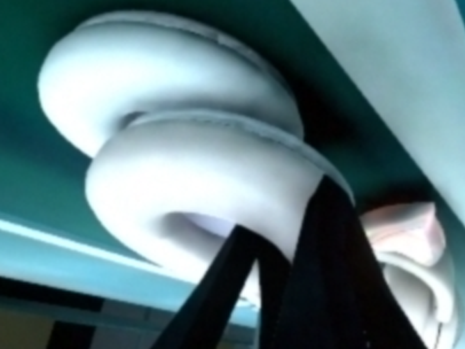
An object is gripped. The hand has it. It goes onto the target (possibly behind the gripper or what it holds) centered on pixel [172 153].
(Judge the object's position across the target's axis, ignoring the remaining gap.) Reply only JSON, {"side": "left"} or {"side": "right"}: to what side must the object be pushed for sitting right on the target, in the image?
{"side": "left"}
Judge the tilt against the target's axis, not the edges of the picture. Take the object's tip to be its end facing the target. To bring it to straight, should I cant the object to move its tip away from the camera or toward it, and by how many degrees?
Tip toward the camera, 7°
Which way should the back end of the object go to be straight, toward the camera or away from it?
Away from the camera, by 7°.
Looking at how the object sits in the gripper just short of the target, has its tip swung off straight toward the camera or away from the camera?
Its tip has swung 7° away from the camera.
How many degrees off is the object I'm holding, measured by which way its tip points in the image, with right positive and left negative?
7°
